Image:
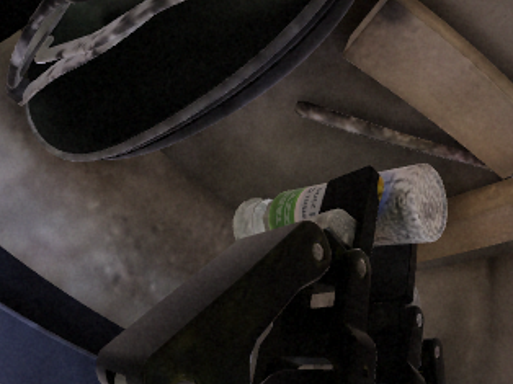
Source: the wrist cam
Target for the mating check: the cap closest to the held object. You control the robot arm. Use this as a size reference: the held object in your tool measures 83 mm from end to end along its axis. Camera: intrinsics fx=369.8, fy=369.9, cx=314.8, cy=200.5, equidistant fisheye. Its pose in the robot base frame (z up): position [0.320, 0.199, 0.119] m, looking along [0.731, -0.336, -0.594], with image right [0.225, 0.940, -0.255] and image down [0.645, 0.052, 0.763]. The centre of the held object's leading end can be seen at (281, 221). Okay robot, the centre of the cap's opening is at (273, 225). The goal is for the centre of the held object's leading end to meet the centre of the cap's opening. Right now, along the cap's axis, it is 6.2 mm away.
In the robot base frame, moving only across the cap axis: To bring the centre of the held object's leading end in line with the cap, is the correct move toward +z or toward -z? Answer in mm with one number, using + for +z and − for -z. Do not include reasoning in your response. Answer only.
0.3
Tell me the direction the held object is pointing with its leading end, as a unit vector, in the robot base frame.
[0.42, -0.90, -0.14]
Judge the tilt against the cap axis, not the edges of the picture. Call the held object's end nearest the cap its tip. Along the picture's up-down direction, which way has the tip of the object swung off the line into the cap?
Upward
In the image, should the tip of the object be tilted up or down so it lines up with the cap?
down
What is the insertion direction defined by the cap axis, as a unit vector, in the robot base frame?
[0.47, -0.88, 0.04]
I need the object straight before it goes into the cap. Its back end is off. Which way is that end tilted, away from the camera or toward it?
Toward the camera.
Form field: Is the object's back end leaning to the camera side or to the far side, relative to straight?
The back end leans 5.8° to the camera side.
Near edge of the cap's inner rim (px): (254, 232)
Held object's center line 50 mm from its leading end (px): (360, 211)
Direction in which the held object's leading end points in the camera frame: [-0.71, 0.12, 0.69]
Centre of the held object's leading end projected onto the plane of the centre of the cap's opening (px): (272, 224)
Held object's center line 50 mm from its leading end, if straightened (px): (361, 191)
